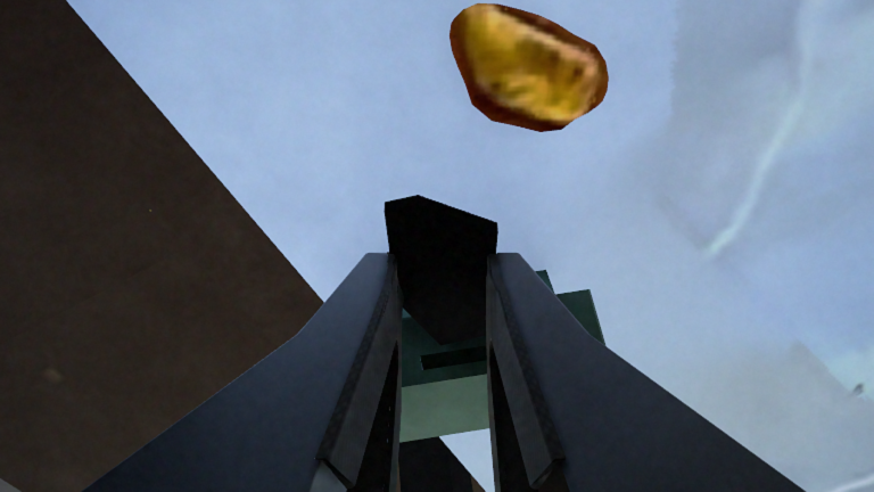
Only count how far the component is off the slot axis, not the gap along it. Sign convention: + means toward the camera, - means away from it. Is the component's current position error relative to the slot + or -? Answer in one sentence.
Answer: The error is -.
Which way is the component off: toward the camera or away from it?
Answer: Away from the camera, 2 mm.
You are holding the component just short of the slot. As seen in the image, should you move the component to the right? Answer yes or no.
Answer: Yes
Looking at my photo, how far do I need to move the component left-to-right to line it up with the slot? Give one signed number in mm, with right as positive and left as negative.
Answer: +2 mm
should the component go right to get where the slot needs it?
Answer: yes
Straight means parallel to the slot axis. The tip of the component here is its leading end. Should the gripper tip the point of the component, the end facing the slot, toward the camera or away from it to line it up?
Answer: Away from it
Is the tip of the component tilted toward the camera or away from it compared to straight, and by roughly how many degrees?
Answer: Toward the camera, 8.0°
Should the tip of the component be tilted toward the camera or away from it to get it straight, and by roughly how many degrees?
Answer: Away from the camera, 8.0°
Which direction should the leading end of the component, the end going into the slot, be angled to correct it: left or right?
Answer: left
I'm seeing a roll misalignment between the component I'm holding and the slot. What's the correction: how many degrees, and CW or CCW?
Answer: 6.6° CCW
